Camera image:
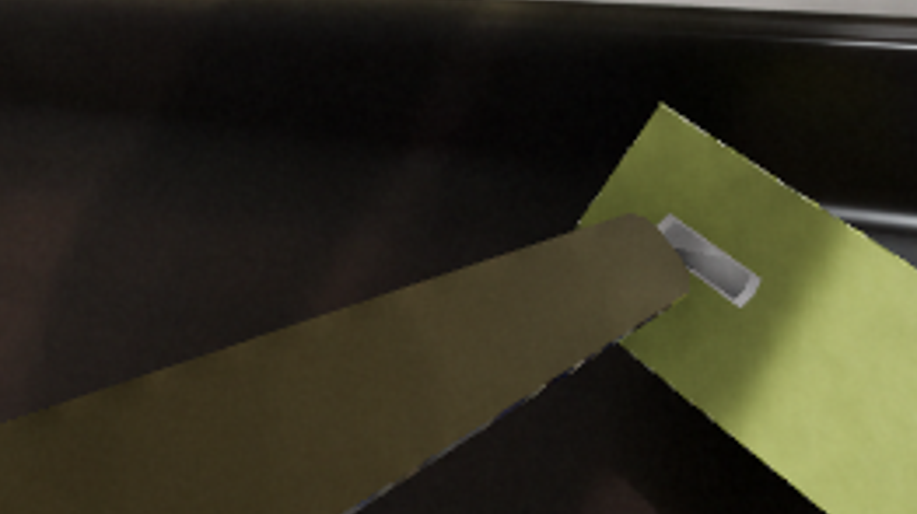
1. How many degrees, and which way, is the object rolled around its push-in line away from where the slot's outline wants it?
19° clockwise.

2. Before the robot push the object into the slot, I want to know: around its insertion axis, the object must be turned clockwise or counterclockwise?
Counterclockwise

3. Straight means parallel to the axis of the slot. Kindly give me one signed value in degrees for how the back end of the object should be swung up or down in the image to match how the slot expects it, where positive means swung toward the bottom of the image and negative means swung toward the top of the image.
-10°

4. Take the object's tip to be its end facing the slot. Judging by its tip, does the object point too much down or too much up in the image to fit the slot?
up

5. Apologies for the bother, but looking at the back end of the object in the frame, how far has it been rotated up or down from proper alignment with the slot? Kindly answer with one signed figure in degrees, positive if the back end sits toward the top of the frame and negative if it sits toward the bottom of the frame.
-10°

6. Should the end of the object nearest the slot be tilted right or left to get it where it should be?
left

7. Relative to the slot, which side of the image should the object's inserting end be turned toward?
Left

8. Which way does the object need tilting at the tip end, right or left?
Left
